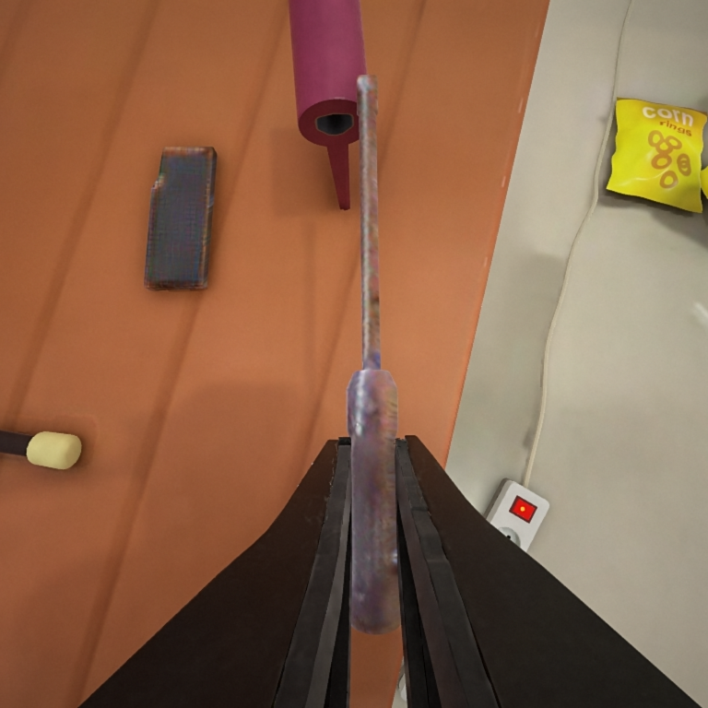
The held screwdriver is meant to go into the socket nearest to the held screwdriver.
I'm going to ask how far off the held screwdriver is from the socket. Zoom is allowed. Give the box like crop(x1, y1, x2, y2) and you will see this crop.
crop(240, 0, 460, 220)
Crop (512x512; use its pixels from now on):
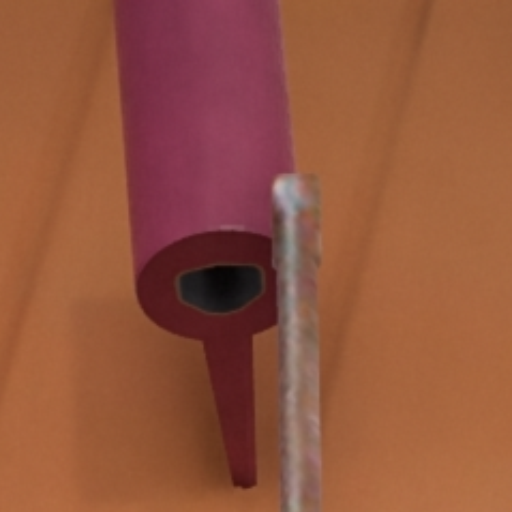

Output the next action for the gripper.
Tilt the held screwdriver's back end 4° right, pivoting on its leading end. Shift the held screwdriver 9.7 mm left and 18.7 mm to the far side. Then push it straight in.
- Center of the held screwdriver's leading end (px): [295, 179]
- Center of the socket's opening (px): [221, 290]
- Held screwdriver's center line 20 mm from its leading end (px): [298, 354]
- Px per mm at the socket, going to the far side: 5.2
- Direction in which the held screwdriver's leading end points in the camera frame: [-0.01, -0.99, 0.13]
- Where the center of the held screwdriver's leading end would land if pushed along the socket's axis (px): [294, 167]
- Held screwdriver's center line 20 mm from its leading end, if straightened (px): [313, 353]
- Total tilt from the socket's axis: 4°
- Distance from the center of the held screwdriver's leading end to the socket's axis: 21.0 mm
